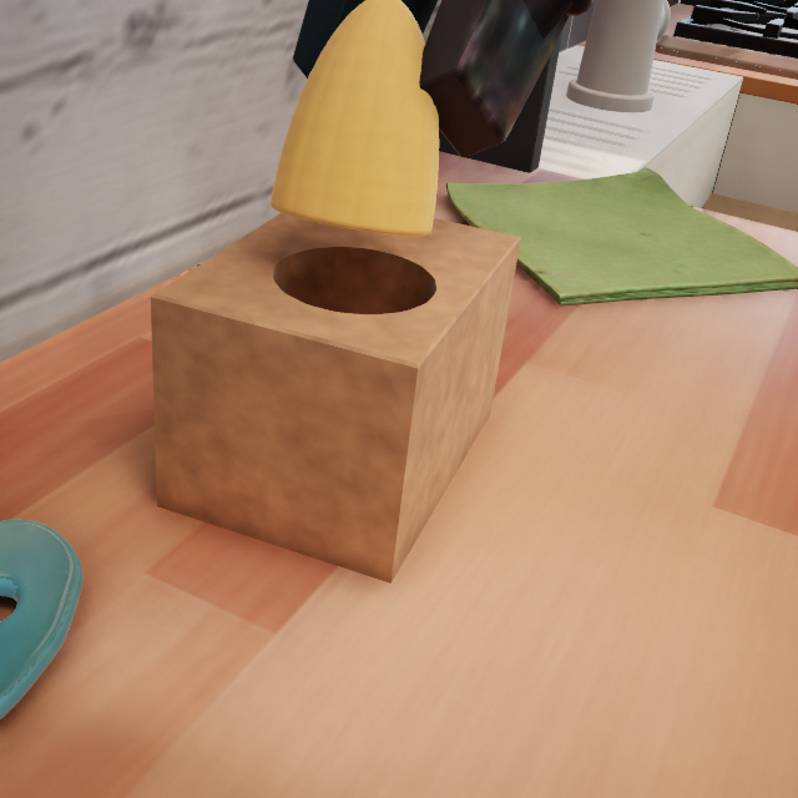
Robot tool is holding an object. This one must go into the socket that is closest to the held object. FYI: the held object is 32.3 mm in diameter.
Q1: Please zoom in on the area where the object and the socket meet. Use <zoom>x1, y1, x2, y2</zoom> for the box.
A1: <zoom>80, 0, 570, 490</zoom>
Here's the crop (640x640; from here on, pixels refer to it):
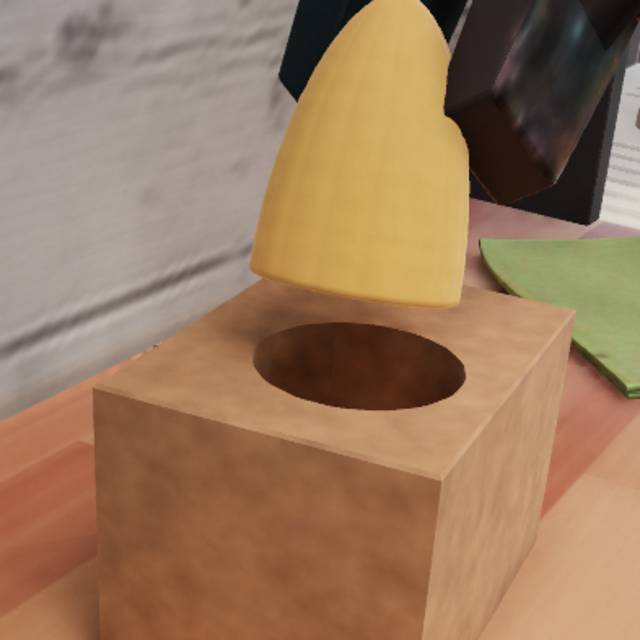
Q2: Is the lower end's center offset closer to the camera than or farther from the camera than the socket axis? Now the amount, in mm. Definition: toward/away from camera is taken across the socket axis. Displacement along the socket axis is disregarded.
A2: Farther, 3.2 mm
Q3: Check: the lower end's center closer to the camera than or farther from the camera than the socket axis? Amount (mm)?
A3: Farther, 3.2 mm
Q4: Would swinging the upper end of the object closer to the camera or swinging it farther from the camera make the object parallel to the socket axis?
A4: Closer
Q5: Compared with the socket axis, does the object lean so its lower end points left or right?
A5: Left
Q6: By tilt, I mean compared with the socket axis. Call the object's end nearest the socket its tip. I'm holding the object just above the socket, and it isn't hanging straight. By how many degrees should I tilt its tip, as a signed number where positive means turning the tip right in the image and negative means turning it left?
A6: 4°
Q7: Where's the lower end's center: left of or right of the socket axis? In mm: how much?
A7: Left, 1.8 mm
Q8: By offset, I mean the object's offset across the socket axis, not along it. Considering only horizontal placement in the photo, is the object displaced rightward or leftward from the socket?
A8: It's displaced leftward.
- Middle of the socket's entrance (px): (359,363)
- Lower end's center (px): (354,288)
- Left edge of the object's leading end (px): (248,270)
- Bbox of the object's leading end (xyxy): [248, 268, 458, 309]
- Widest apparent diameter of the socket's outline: 214 px
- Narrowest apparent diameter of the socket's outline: 86 px
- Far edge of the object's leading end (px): (353,278)
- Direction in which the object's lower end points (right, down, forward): [-0.17, 0.95, 0.26]
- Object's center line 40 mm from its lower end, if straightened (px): (376,12)
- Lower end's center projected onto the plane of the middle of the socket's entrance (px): (348,354)
